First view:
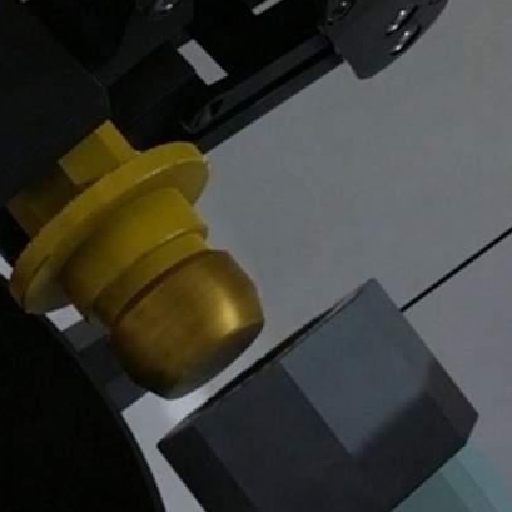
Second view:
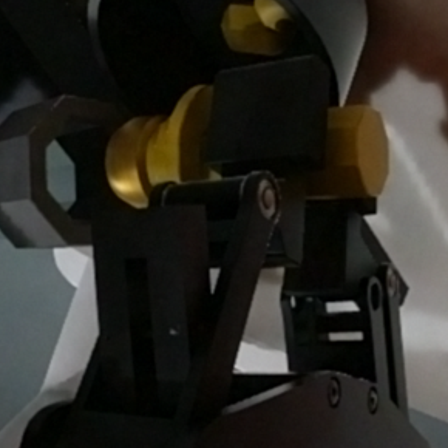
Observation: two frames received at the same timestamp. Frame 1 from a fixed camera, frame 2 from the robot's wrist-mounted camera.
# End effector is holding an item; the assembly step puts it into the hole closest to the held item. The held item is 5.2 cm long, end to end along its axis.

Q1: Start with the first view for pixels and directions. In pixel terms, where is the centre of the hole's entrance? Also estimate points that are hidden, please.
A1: (265,360)
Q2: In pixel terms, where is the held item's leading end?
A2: (216,361)
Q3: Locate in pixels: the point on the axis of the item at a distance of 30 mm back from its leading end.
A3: (63,170)
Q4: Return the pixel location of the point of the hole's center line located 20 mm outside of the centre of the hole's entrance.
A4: (158,219)
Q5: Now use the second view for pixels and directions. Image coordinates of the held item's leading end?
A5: (128,163)
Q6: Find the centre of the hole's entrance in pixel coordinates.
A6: (90,170)
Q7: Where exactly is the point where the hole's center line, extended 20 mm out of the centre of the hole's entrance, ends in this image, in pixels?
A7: (156,158)
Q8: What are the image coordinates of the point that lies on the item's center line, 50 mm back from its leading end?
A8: (363,151)
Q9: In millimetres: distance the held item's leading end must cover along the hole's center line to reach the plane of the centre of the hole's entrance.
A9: 3 mm
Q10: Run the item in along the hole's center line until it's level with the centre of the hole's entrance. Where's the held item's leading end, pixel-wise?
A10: (118,165)
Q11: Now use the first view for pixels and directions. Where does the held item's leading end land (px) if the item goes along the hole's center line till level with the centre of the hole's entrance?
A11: (232,382)
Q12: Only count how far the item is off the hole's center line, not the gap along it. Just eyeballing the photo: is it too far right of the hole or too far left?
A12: It's too far left.
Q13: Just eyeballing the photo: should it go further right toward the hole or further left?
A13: It should go further right.
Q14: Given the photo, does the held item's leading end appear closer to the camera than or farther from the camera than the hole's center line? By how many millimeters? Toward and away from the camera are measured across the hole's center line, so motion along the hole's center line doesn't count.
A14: Farther, 6 mm
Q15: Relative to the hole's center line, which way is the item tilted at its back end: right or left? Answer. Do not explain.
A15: Left
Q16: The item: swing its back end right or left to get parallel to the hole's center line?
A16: Right
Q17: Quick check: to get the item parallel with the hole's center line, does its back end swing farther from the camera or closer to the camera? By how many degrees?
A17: Closer, 13°
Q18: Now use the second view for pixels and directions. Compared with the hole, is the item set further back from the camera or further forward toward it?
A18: Further back
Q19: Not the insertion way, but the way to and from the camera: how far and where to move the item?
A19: 7 mm closer to the camera
